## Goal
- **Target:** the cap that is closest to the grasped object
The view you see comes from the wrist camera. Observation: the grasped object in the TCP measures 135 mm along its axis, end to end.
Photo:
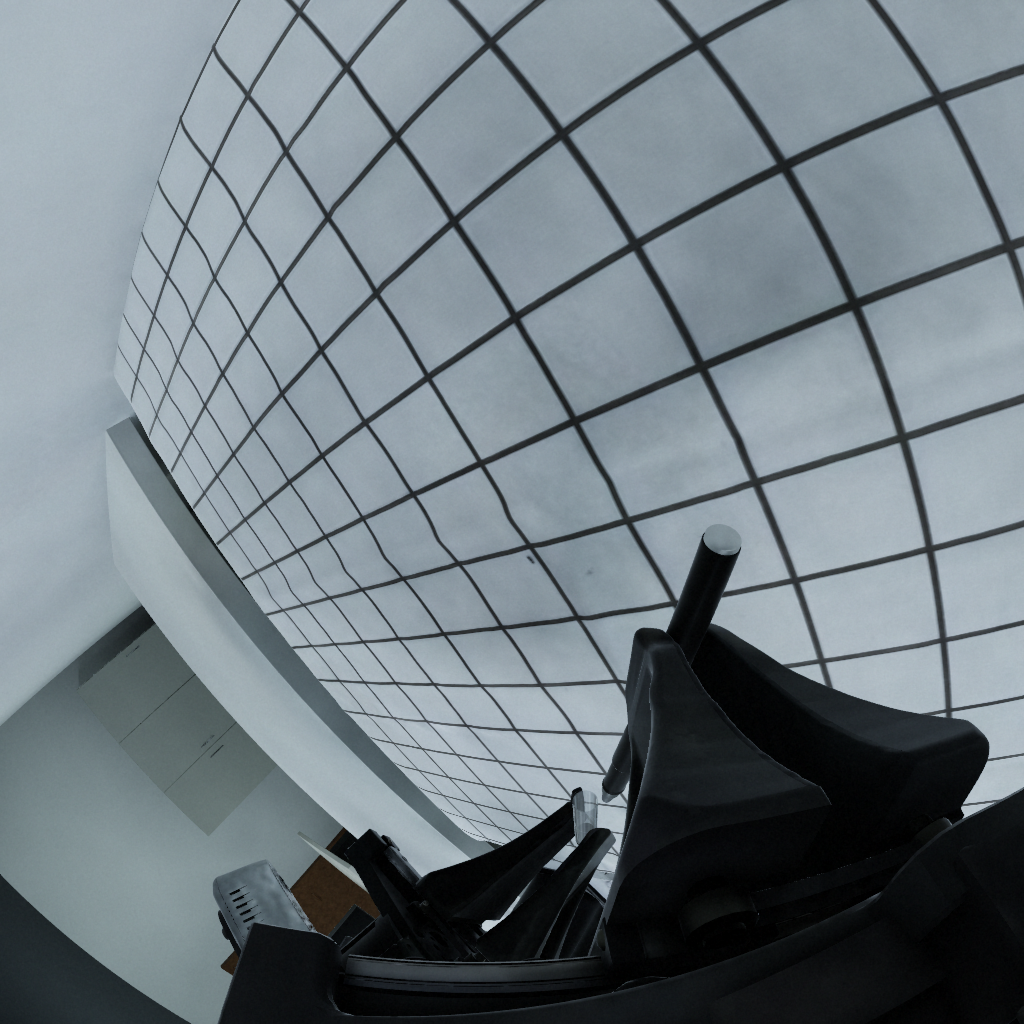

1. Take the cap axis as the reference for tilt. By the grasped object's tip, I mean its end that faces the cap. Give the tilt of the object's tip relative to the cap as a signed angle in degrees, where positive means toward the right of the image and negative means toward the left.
-9°
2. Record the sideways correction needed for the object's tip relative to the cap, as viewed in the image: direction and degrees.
Right, 9°
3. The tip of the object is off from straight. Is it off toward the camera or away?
away
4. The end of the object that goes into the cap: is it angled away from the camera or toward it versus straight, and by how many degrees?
Away from the camera, 5°
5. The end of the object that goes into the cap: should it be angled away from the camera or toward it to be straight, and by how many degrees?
Toward the camera, 5°
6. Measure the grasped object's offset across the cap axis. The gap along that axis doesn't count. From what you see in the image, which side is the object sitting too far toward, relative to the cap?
The right
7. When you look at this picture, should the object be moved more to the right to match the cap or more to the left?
left
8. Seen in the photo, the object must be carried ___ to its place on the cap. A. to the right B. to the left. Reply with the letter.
B
